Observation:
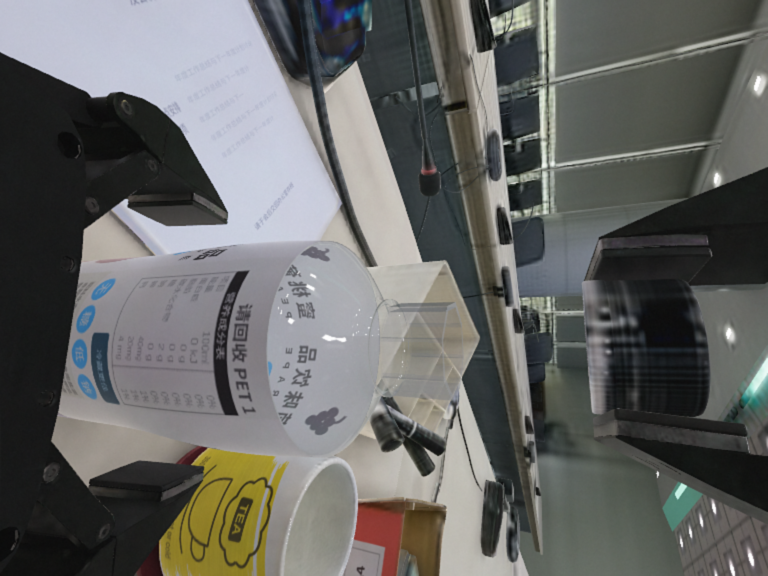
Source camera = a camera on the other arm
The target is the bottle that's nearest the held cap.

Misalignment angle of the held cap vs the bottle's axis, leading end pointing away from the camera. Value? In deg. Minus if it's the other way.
4.6
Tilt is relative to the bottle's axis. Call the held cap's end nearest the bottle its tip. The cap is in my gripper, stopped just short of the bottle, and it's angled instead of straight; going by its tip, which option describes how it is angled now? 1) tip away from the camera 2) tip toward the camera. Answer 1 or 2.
1
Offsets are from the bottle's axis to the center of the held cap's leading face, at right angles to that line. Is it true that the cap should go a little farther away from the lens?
No
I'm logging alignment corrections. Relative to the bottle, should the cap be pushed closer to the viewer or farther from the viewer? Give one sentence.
It should be pushed closer to the viewer.
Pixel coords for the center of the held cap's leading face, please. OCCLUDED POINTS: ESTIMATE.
(586, 345)
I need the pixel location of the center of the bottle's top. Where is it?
(454, 349)
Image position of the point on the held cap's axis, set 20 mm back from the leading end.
(689, 346)
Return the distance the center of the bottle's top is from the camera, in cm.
10.4 cm
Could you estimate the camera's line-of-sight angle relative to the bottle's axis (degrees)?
77.4 deg
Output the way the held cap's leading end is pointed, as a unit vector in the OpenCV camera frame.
[-0.89, 0.07, 0.46]
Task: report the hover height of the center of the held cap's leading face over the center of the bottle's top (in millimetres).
32 mm
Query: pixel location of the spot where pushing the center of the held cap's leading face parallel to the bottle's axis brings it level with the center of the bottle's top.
(456, 343)
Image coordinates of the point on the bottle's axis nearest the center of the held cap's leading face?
(588, 352)
